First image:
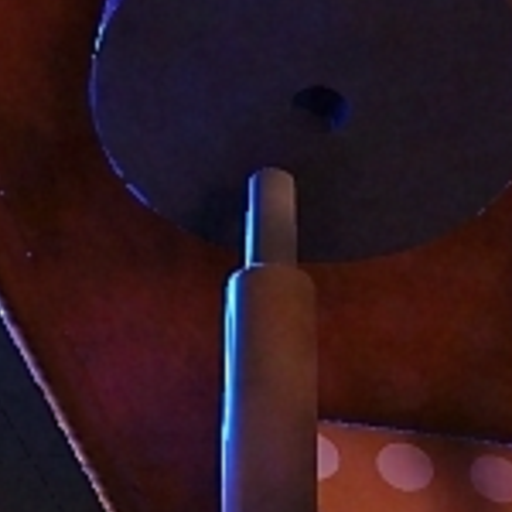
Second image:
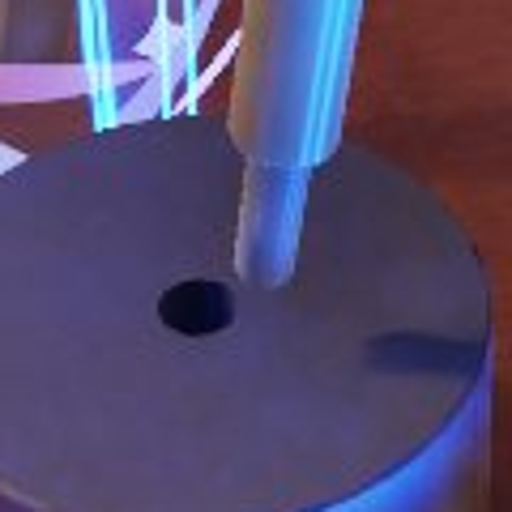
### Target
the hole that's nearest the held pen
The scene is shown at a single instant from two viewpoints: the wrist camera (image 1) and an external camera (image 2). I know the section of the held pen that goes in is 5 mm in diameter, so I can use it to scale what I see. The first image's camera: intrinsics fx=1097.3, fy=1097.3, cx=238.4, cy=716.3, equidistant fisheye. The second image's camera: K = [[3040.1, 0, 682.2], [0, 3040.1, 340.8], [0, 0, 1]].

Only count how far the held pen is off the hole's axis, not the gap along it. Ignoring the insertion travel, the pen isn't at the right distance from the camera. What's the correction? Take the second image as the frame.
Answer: Move it farther from the camera.
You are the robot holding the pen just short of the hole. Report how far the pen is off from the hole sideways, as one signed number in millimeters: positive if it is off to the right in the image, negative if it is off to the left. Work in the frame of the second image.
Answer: +5 mm
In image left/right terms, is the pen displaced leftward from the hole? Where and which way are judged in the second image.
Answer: No
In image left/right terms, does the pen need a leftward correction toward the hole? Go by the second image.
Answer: Yes
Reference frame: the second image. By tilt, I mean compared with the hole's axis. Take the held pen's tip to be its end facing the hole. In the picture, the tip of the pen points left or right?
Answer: left
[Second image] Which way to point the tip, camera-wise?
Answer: Away from the camera.
